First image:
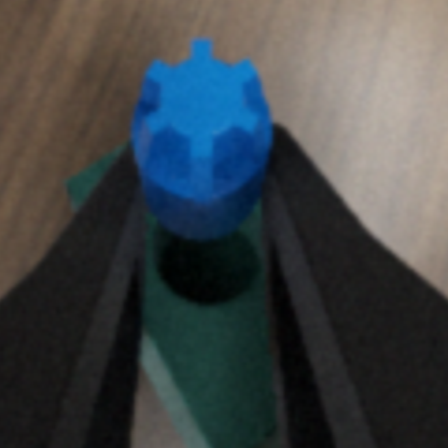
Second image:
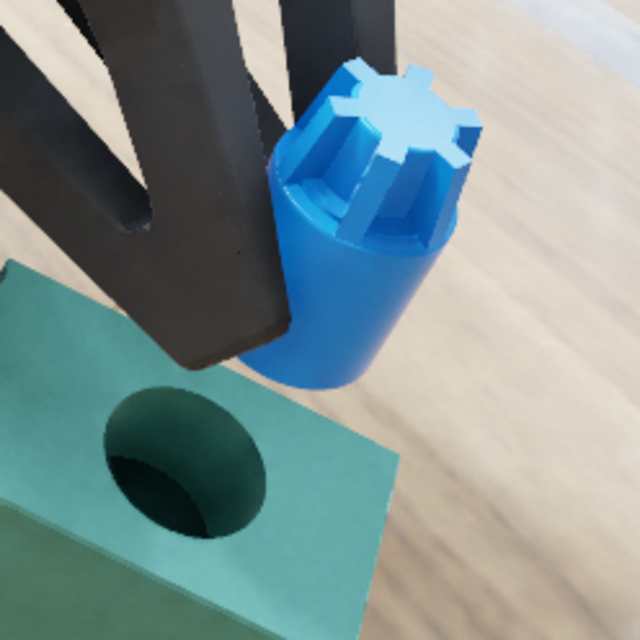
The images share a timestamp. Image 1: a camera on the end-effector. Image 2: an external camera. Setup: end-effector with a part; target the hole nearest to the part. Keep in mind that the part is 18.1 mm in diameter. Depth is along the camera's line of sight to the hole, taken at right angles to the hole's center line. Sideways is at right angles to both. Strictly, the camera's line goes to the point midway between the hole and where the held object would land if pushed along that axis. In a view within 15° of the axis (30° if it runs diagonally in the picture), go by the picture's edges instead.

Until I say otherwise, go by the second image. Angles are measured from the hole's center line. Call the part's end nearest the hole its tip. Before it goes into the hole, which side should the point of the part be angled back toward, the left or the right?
It should be angled back toward the left.
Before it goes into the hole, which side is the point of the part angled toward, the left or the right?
It's angled toward the right.
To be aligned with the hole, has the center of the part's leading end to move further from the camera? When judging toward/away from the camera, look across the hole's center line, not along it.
No
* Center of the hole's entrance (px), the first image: [208, 241]
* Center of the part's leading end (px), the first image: [202, 175]
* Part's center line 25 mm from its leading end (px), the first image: [201, 107]
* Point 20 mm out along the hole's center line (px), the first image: [207, 188]
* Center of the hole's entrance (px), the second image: [185, 461]
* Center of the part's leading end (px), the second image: [290, 323]
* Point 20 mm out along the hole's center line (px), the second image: [266, 359]
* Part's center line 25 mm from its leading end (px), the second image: [390, 141]
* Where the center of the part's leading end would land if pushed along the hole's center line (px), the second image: [187, 455]
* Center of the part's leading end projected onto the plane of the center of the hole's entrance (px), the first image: [205, 244]
